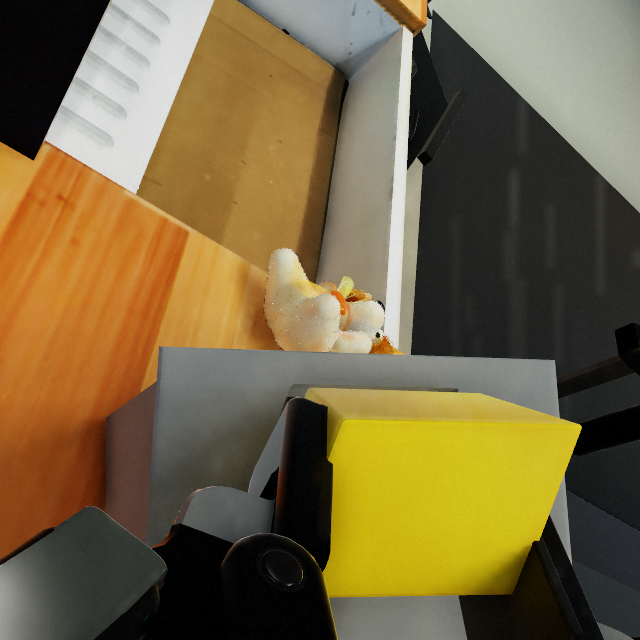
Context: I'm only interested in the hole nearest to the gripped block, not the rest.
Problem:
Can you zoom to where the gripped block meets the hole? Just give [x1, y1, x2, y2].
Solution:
[150, 260, 530, 640]
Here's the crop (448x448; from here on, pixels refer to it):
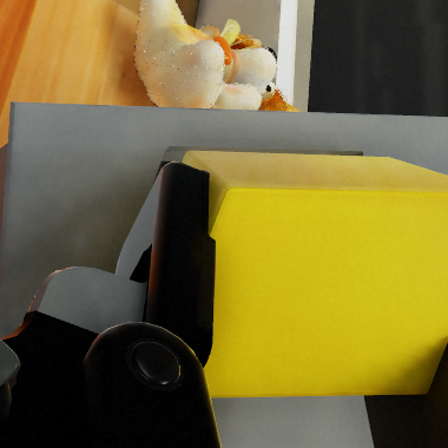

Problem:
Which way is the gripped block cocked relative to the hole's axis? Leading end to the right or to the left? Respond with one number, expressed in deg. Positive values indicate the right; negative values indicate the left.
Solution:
0

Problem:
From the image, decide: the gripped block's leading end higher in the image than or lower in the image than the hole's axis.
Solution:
lower

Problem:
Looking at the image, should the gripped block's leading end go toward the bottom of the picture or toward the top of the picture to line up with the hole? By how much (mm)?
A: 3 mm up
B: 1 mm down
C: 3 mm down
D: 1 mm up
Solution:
D

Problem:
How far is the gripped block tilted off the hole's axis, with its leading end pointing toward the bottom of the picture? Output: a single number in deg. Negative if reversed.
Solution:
-14
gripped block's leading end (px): x=262, y=226
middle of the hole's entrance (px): x=244, y=220
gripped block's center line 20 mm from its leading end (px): x=292, y=254
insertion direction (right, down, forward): [-0.15, 0.24, 0.96]
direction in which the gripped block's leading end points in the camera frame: [-0.15, -0.01, 0.99]
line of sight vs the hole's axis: 12°

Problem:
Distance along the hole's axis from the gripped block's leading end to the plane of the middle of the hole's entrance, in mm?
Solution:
Can't tell exactly from nearly end-on: probably 0 to 12 mm. A side view would settle it.
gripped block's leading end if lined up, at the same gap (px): x=250, y=219
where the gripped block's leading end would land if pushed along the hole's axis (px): x=255, y=227
